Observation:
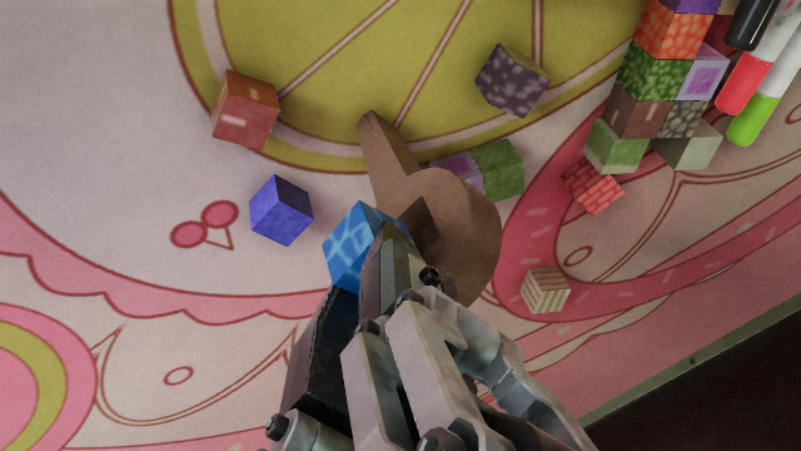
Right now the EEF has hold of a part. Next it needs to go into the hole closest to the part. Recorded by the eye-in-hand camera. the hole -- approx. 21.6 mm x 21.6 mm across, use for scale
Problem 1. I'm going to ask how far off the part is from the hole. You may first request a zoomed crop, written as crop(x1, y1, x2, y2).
crop(290, 110, 600, 420)
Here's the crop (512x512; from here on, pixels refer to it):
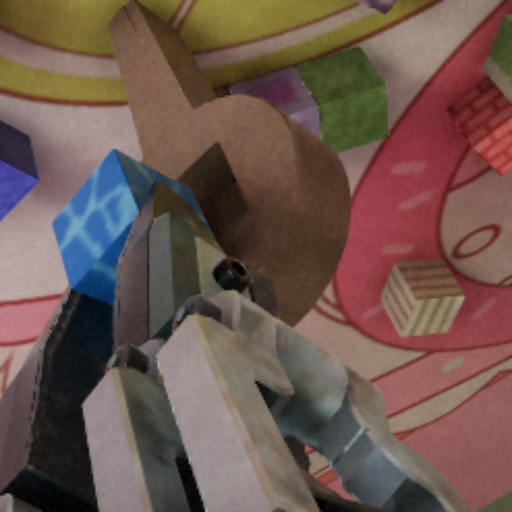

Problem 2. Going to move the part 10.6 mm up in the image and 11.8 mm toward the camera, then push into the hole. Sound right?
Not yet. That move goes the wrong way. Tilt the part's back end 2.1° up in the image and 3.3° toward the camera, pivoting on its leading end. Twist it 4.3° clockwise, as seen from its back end. Shift the part 10.6 mm up in the image and 11.8 mm away from the camera. Then push it straight in.

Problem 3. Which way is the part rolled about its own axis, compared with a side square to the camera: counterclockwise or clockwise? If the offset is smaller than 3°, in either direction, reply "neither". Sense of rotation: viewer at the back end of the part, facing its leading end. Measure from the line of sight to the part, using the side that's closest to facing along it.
clockwise

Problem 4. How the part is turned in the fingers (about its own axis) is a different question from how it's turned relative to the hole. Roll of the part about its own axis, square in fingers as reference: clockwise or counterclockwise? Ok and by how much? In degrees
counterclockwise, 1.6°
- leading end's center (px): [174, 256]
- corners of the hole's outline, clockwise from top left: [148, 205], [218, 139], [249, 208], [173, 276]
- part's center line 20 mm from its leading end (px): [91, 217]
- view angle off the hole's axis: 51.4°

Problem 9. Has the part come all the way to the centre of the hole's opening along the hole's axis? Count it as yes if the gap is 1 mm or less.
no
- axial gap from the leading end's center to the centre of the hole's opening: 8.2 mm
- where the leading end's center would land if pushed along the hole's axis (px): [203, 271]
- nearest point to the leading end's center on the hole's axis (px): [168, 190]
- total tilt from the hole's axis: 3.9°
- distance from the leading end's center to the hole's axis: 15.8 mm
